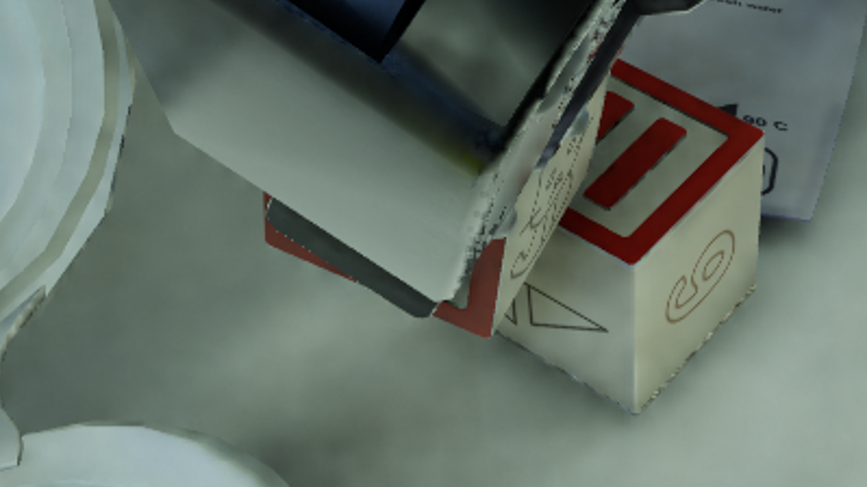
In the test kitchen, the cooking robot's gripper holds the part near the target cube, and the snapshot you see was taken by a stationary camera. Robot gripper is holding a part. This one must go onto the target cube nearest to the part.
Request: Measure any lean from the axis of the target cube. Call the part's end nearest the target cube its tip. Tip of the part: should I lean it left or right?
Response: Right.
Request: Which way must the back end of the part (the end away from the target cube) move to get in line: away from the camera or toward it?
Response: Away from the camera
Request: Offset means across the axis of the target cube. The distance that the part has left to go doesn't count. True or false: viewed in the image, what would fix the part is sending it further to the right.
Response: True
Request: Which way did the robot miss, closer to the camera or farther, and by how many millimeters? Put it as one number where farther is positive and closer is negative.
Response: -11 mm
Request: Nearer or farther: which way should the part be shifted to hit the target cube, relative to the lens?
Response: Farther
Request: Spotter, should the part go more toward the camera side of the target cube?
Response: No
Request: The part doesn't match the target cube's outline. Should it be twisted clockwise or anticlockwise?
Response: clockwise
